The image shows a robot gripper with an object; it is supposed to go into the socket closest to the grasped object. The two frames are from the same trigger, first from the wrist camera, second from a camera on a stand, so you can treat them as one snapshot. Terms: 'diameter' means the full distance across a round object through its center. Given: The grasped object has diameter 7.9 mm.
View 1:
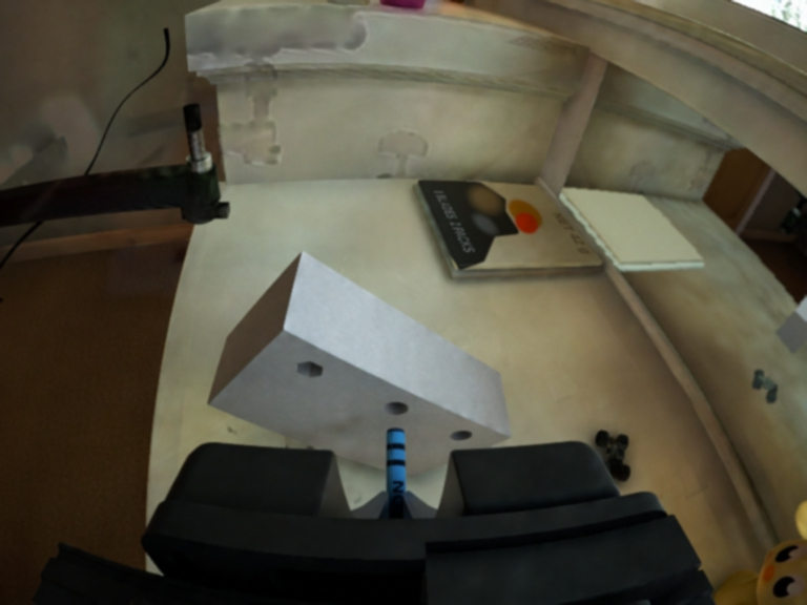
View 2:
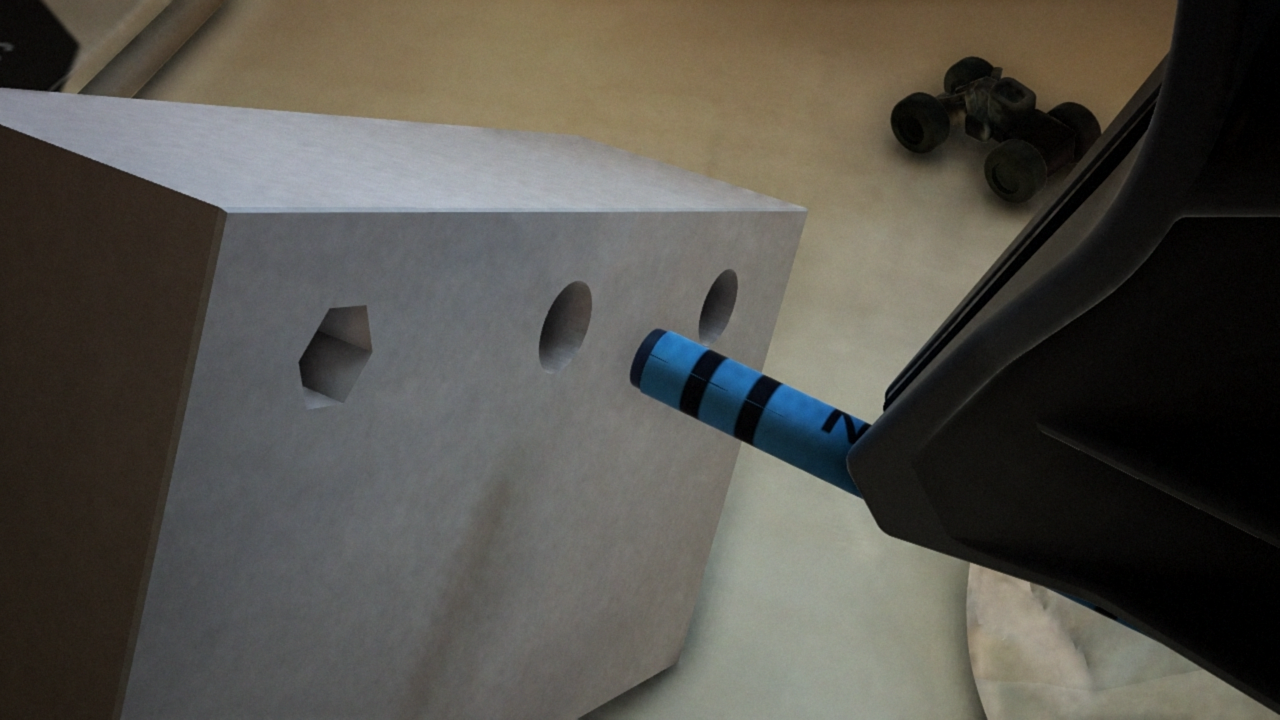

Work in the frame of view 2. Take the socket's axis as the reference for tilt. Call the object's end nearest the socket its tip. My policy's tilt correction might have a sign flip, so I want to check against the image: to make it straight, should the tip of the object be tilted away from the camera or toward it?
The tip should be tilted away from the camera.
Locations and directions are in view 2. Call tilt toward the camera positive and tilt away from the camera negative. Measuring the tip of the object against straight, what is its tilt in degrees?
+7°
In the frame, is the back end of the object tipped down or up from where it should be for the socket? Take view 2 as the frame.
down
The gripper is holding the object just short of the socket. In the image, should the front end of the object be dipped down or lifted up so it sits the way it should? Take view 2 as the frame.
down
